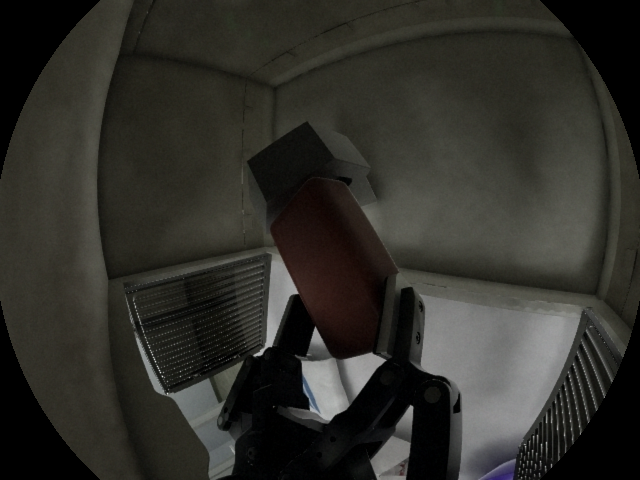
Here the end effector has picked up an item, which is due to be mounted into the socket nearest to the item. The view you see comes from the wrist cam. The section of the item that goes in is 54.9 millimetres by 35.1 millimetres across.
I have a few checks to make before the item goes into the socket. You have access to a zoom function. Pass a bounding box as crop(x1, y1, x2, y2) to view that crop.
crop(140, 80, 460, 400)
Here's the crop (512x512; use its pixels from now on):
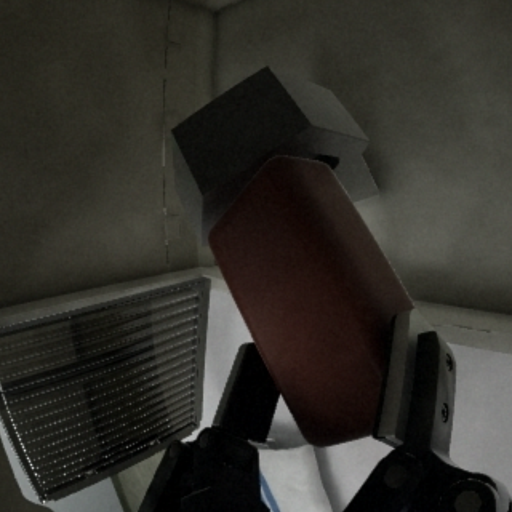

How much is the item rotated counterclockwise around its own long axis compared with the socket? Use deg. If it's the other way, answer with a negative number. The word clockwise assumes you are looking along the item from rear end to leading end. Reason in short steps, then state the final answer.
Across its leading end, its midline runs from (231, 228) to (296, 155)
Matched to the socket, that would run from (230, 228) to (297, 155)
So it's rolled about 1° counterclockwise
Answer: 1

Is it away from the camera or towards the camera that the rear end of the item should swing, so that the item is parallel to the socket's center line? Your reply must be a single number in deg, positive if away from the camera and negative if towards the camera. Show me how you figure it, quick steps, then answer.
If it were straight, the item would be seen about 66° from end-on
It's seen about 63° from end-on
Its rear end leans 66 - 63 = 3° towards the camera, so its leading end points away from the camera
Answer: 3

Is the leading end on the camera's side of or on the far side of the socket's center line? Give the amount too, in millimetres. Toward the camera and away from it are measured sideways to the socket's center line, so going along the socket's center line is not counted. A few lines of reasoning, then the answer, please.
Leading end at (260, 194), socket at (284, 194)
Gap along the axis ≈ 2.8 mm
Pushed straight in, it lands at (257, 189)
Its miss has a component of 17.7 px towards the camera
Scale that way ≈ 0.91 px/mm
Offset = 17.7 / 0.91 = 19.5 mm
Answer: camera's side, 19.5 mm
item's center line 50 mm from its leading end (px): (319, 303)
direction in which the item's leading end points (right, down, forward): [-0.45, -0.85, 0.28]
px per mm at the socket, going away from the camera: 0.8
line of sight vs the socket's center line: 68°
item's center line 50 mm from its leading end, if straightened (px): (322, 302)
